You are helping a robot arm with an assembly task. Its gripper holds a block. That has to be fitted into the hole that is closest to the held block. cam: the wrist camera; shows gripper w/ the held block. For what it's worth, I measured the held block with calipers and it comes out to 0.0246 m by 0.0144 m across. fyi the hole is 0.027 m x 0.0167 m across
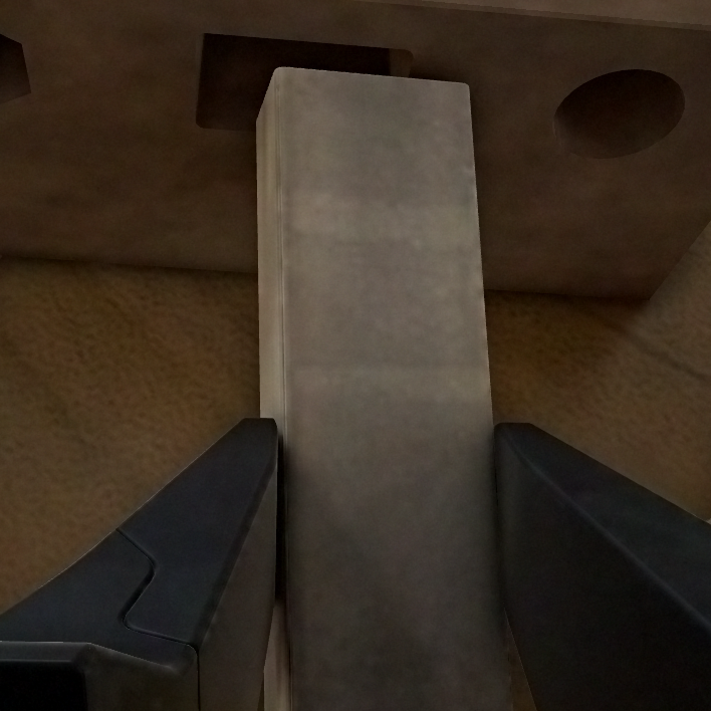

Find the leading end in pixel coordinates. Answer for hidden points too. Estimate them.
(359,103)

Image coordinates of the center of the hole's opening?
(299,91)

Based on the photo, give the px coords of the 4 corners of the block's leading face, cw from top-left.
(275,64), (472,82), (431,136), (254,122)

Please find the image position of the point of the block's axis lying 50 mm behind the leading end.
(376,496)

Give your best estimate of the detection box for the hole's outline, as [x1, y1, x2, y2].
[195, 32, 415, 142]

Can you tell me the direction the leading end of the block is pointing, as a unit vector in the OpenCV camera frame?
[-0.02, -0.97, 0.23]

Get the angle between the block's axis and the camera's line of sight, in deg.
61.1°

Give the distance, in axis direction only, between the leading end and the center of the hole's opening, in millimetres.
2.8 mm

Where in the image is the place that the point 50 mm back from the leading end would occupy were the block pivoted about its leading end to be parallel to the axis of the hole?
(364,467)

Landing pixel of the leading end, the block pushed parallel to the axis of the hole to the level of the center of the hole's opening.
(359,87)

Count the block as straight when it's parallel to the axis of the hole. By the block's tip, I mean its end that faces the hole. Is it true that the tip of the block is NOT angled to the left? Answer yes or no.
no

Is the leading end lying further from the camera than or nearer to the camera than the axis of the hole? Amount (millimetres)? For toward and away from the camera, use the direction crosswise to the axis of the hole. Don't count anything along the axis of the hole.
Nearer, 0.6 mm

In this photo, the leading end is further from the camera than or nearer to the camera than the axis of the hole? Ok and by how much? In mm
Nearer, 0.6 mm

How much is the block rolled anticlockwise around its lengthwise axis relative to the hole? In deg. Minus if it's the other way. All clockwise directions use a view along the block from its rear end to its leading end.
-6.8

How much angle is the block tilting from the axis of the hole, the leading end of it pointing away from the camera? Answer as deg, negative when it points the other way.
-14.7

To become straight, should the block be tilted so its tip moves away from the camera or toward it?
It should be tilted so its tip moves away from the camera.

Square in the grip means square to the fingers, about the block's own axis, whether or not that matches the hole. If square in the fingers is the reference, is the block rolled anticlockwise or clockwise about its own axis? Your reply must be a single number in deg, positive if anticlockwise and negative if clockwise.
-11.0
